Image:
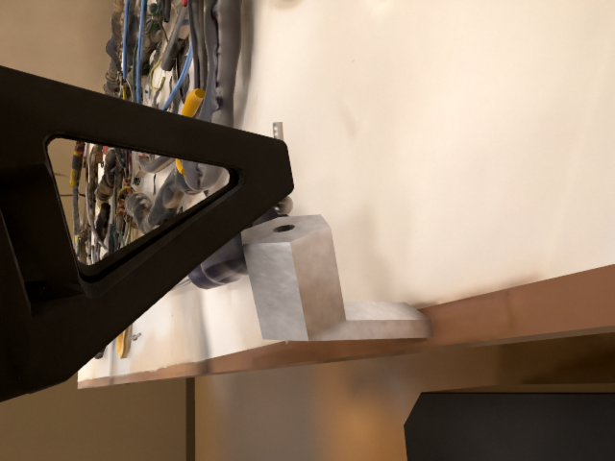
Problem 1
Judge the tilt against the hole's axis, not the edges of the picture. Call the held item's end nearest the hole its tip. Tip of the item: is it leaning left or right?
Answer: Left.
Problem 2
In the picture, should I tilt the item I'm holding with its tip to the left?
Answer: No
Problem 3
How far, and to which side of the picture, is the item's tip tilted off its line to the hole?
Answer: 7° to the left
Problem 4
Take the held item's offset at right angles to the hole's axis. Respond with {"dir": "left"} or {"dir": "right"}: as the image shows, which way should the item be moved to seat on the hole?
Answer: {"dir": "left"}
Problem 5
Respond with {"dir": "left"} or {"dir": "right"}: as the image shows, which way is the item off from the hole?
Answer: {"dir": "right"}
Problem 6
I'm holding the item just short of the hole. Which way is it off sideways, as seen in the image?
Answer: Right.
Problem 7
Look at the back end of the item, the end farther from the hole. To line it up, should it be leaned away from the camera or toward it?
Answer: Toward it
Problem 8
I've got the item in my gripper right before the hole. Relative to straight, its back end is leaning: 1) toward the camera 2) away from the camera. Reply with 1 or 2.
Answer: 2
